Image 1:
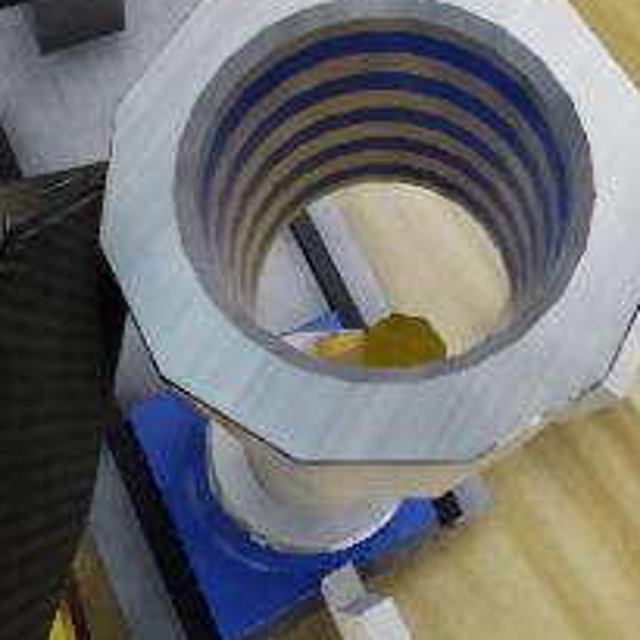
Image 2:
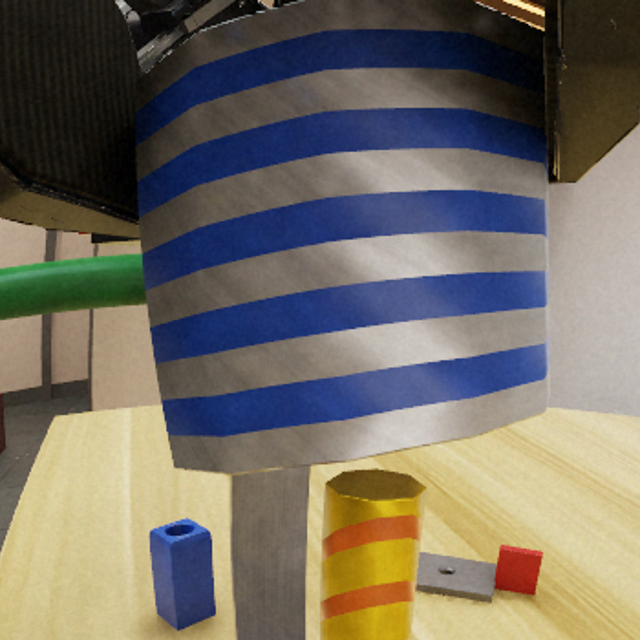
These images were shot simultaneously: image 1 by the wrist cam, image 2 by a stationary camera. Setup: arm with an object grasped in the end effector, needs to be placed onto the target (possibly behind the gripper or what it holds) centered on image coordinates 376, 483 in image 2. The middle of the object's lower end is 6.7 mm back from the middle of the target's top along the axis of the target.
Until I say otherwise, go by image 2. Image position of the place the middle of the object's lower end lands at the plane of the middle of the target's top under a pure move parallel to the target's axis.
(355, 466)
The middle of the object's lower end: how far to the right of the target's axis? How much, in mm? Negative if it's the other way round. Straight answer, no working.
-2.8
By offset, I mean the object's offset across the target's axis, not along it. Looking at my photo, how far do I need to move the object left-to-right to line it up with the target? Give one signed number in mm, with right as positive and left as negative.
+2.8 mm
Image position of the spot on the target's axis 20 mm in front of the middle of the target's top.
(398, 315)
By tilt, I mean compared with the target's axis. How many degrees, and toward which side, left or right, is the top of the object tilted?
12.4 degrees, left
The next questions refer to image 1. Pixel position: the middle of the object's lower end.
(384, 302)
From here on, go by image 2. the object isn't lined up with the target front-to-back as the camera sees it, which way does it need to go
forward, toward the camera
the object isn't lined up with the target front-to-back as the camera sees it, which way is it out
back, away from the camera
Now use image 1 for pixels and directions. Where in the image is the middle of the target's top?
(405, 357)
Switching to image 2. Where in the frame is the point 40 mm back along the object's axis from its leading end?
(343, 99)
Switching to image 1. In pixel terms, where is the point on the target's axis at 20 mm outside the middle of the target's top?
(448, 320)
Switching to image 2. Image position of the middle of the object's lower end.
(360, 415)
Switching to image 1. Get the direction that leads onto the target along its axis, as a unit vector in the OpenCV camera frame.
[-0.23, 0.43, 0.88]
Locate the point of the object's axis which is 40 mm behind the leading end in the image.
(384, 187)
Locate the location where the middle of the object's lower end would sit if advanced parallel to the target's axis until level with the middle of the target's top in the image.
(373, 315)
